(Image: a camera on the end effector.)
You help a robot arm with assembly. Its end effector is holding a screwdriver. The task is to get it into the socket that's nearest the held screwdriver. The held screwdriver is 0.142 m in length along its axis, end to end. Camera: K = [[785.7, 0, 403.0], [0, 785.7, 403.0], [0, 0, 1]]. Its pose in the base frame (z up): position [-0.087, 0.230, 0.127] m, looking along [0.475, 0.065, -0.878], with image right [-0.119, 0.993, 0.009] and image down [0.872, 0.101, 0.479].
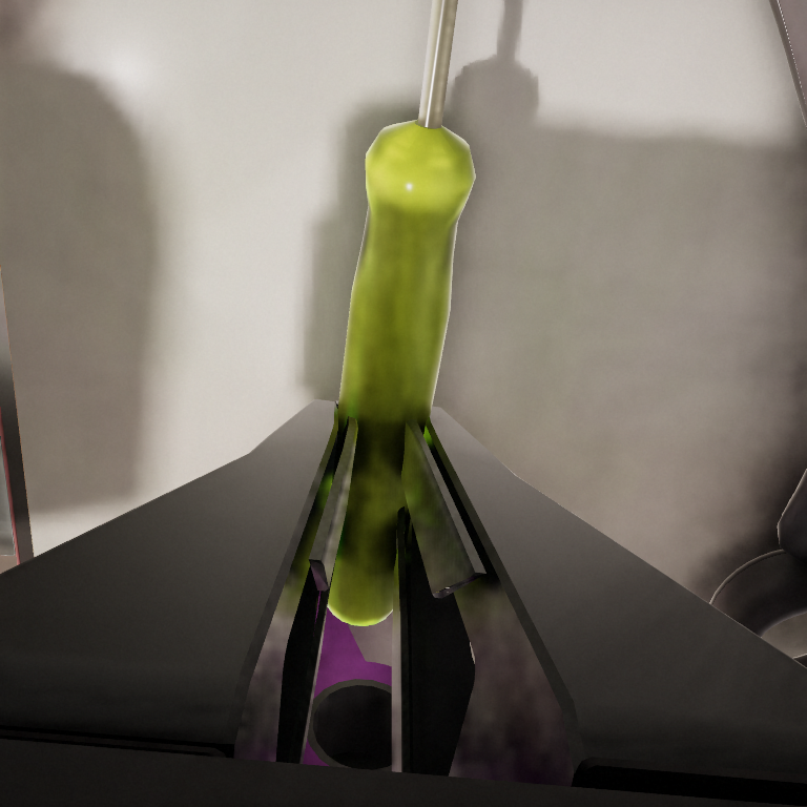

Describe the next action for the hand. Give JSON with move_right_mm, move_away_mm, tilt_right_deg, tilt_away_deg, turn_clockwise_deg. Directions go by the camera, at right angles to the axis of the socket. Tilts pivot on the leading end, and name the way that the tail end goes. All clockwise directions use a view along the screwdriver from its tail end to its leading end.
{"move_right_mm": 3.1, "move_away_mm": -6.9, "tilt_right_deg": 0, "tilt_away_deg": 0, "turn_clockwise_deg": 0}

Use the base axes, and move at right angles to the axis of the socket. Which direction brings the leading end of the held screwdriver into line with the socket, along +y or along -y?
+y

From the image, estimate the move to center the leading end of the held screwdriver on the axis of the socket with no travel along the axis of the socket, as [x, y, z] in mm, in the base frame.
[0.0, 2.7, 7.1]

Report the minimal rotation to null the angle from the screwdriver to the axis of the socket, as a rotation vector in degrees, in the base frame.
[0, 0, 0]
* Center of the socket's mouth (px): [363, 725]
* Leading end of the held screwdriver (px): [359, 610]
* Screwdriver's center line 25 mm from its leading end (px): [375, 481]
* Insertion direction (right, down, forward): [-0.12, 0.87, 0.48]
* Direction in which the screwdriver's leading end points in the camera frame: [-0.12, 0.87, 0.48]
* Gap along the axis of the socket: 18.1 mm
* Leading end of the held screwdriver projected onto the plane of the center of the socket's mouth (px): [349, 689]
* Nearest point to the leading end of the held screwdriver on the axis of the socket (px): [375, 644]
